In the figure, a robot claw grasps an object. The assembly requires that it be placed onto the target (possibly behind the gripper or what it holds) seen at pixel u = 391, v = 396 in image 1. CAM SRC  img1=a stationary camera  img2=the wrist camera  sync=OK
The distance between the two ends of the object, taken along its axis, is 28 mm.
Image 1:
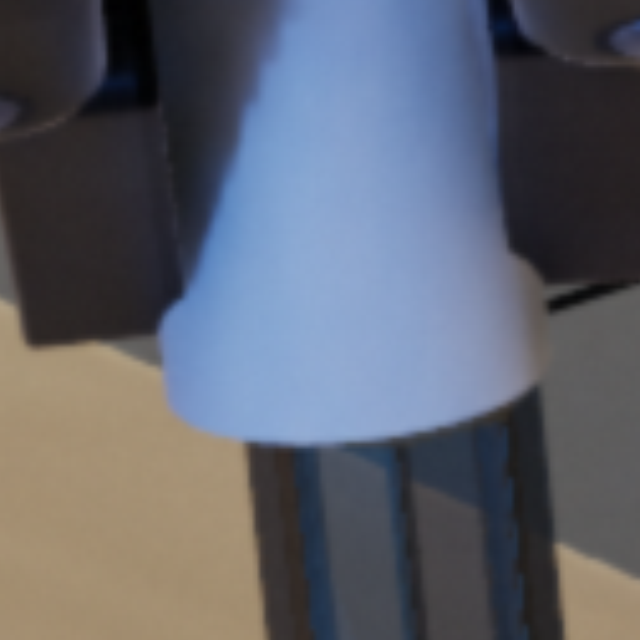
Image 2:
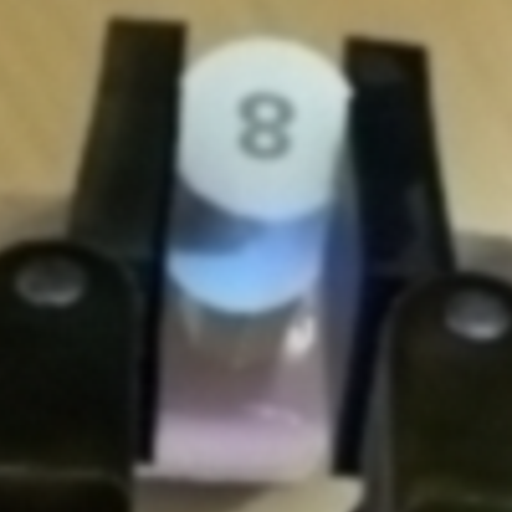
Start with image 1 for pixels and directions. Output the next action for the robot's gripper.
Shift the object 1 mm right and 2 mm toward the camera. Then push it straight on.
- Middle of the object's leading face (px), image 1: (359, 378)
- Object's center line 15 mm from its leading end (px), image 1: (323, 68)
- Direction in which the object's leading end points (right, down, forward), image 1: [0.11, 0.94, 0.32]
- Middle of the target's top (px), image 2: (255, 250)
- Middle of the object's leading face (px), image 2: (244, 228)
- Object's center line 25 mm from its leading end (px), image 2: (262, 137)
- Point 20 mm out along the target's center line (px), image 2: (272, 187)
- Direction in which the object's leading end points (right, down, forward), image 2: [-0.10, 0.33, 0.94]
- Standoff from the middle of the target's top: 0 mm
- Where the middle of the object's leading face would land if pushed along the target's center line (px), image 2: (244, 228)
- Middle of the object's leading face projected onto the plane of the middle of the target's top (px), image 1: (359, 382)
